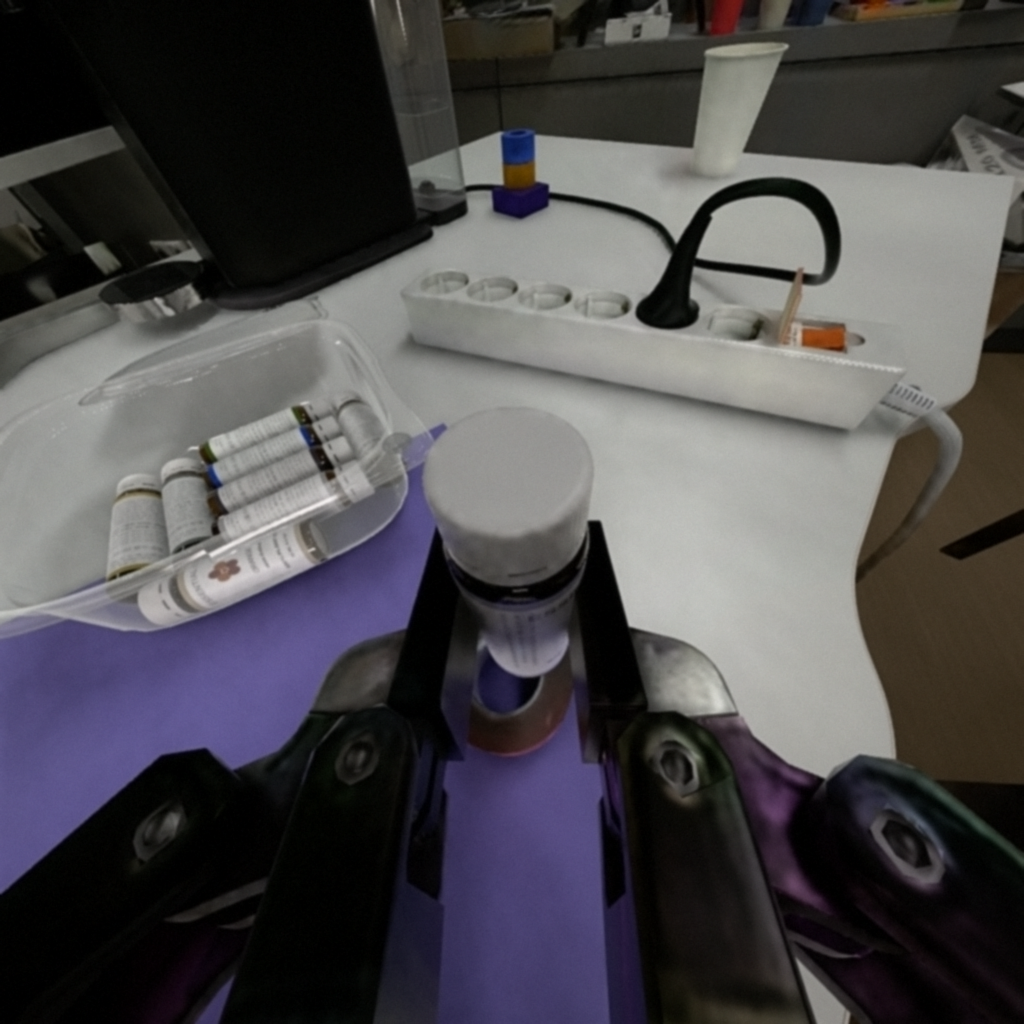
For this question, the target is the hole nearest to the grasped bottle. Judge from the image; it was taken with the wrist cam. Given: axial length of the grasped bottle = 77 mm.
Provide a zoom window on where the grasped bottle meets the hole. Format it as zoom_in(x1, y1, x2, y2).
zoom_in(350, 440, 700, 790)
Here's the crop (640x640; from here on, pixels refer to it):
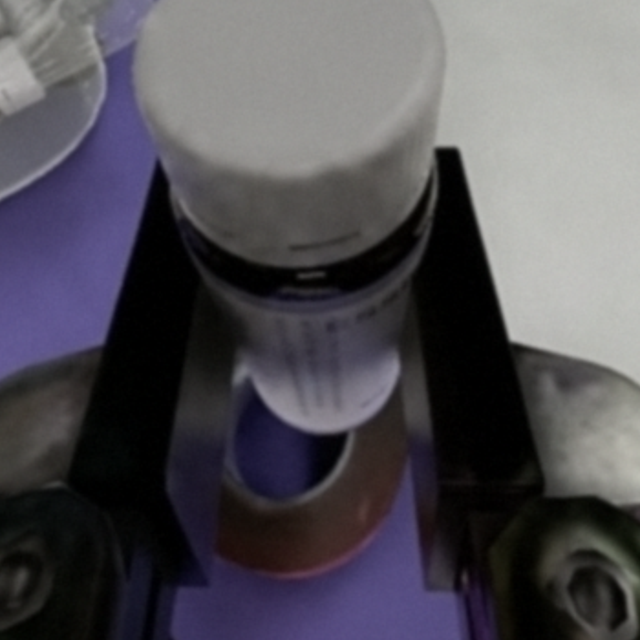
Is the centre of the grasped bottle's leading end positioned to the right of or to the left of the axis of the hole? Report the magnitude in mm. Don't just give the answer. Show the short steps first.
Lower end at [324, 359], hole at [282, 422]
Gap along the axis ≈ 33.1 mm
Pushed straight in, it lands at [330, 405]
Its miss has a component of 47.8 px right
Scale that way ≈ 4.94 px/mm
Offset = 47.8 / 4.94 = 9.7 mm
Answer: Right, 9.7 mm
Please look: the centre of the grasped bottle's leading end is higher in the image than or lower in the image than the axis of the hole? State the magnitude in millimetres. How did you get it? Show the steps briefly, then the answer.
Lower end at [324, 359], hole at [282, 422]
Gap along the axis ≈ 33.1 mm
Pushed straight in, it lands at [330, 405]
Its miss has a component of 16.4 px toward the top of the picture
Scale that way ≈ 5.27 px/mm
Offset = 16.4 / 5.27 = 3.1 mm
Answer: Higher, 3.1 mm
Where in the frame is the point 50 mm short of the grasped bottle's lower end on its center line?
[308, 219]
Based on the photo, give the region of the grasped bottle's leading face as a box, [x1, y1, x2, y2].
[253, 290, 396, 437]
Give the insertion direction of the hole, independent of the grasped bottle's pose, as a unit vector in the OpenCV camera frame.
[0.07, 0.56, 0.82]
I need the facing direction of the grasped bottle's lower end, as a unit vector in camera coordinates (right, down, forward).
[0.07, 0.56, 0.82]
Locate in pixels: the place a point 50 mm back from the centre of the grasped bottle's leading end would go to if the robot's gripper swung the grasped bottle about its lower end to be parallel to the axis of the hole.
[308, 218]
